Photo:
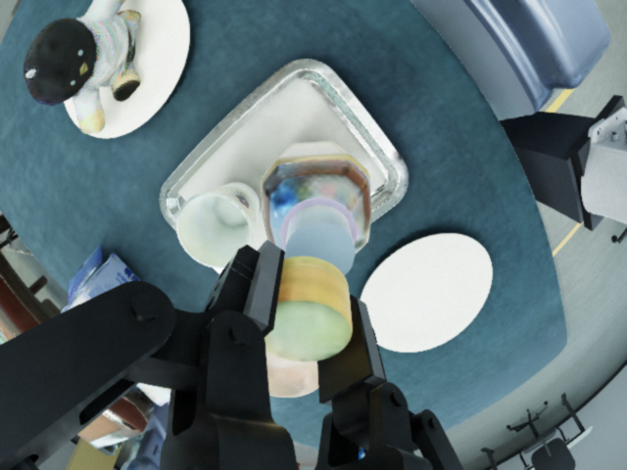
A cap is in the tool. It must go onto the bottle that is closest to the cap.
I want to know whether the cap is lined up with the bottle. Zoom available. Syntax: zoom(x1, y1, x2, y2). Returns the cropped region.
zoom(230, 210, 420, 400)
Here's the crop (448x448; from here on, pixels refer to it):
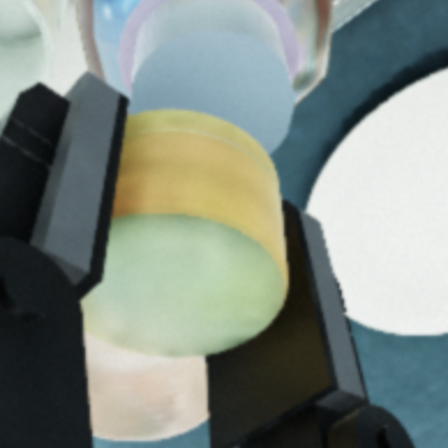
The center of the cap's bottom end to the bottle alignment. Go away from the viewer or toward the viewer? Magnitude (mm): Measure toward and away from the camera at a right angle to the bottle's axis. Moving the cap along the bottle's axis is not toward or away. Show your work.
Leading end at (174,193), bottle at (212,107)
Gap along the axis ≈ 10.3 mm
Pushed straight on, it lands at (175,157)
Its miss has a component of 49.6 px away from the viewer
Scale that way ≈ 5.23 px/mm
Offset = 49.6 / 5.23 = 9.5 mm
Final answer: 9.5 mm toward
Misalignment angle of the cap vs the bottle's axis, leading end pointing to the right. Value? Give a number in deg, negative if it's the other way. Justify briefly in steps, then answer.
Leading end at (174,193)
20 mm back along its center line: (167,293)
If it were straight, that would be at (171,282)
The difference has a component of 4.6 px to the left
At about 7.74 px/mm, that's 4.6 / 7.74 = 0.6 mm
Its tail end leans asin(0.6 / 20) = 2° that way, so its leading end points to the right
Final answer: +2
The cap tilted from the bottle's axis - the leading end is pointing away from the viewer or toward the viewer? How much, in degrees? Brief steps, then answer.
If it were straight, the cap would be seen about 36° from end-on
It's seen about 42° from end-on
Its tail end leans 42 - 36 = 6° away from the viewer, so its leading end points toward the viewer
Final answer: 6 degrees toward
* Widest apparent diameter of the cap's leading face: 208 px
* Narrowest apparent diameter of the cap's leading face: 153 px
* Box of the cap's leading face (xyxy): [70, 108, 278, 261]
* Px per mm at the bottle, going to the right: 6.2
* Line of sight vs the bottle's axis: 28 degrees
